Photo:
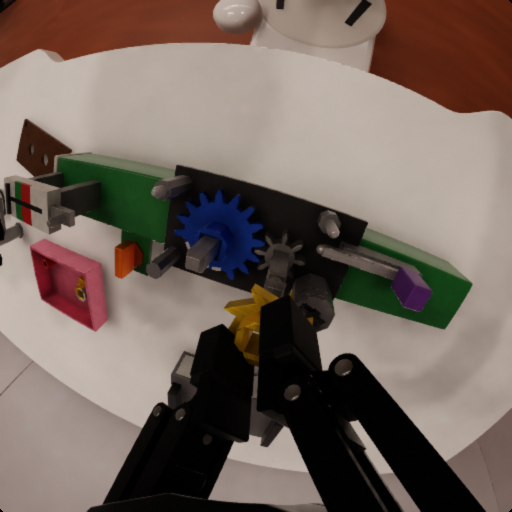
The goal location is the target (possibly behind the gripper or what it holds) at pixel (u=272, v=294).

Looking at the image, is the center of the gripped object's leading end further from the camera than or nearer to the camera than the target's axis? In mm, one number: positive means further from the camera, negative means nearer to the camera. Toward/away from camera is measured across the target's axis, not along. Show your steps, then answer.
Leading end at [268, 324], target at [272, 294]
Gap along the axis ≈ 10.5 mm
Pushed straight on, it lands at [271, 307]
Its miss has a component of 12.9 px further from the camera
Scale that way ≈ 2.21 px/mm
Offset = 12.9 / 2.21 = 5.8 mm
So: 5.8
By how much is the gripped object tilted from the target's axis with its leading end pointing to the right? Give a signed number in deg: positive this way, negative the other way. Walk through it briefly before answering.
Leading end at [268, 324]
10 mm back along its center line: [262, 340]
If it were straight, that would be at [264, 343]
The difference has a component of 2.9 px to the left
At about 3.2 px/mm, that's 2.9 / 3.2 = 0.9 mm
Its back end leans asin(0.9 / 10) = 5° that way, so its leading end points to the right
So: 5
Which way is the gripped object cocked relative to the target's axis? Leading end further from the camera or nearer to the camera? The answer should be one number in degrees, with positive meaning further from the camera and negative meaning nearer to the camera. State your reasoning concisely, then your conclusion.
Leading end at [268, 324]
10 mm back along its center line: [262, 340]
If it were straight, that would be at [264, 343]
The difference has a component of 2.7 px nearer to the camera
At about 2.29 px/mm, that's 2.7 / 2.29 = 1.2 mm
Its back end leans asin(1.2 / 10) = 7° that way, so its leading end points further from the camera
So: 7
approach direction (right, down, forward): [0.16, -0.38, 0.91]
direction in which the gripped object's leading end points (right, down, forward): [0.23, -0.25, 0.94]
